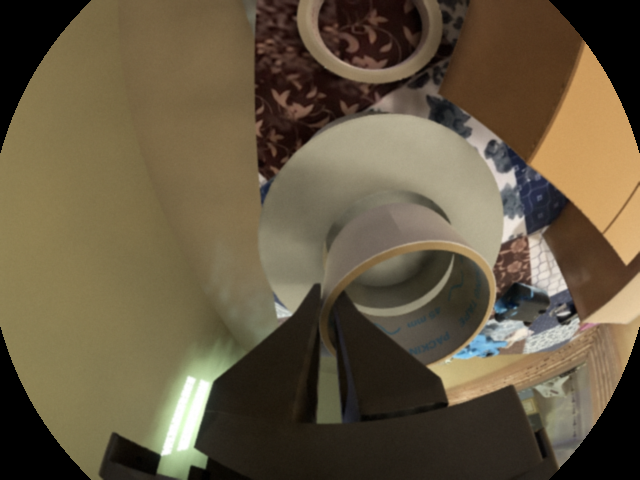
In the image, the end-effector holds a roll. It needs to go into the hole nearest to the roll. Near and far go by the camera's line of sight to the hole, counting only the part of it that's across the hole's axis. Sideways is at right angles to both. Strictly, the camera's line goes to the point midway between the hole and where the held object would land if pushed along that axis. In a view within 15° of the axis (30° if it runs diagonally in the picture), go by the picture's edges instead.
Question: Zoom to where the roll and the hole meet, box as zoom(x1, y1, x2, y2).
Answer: zoom(310, 180, 540, 410)
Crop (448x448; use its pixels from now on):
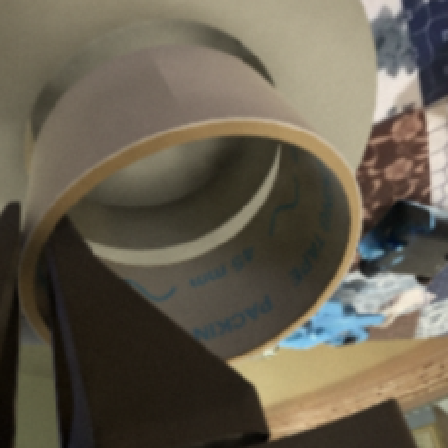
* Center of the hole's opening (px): (159, 152)
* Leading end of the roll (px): (166, 176)
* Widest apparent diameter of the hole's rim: 262 px
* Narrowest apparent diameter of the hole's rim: 224 px
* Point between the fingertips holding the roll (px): (33, 218)
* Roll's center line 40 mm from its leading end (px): (197, 269)
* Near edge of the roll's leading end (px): (120, 55)
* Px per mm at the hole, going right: 3.1
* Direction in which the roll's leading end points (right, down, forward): [0.09, -0.43, 0.90]
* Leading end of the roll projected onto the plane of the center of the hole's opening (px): (161, 162)

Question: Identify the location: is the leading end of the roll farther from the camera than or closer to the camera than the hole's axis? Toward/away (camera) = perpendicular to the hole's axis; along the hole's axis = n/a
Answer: Farther

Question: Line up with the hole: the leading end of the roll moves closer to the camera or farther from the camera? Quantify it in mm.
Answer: Closer, 4.2 mm

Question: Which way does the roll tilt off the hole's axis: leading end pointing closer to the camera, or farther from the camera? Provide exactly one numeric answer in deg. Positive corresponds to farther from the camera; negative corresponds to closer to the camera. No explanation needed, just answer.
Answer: 1
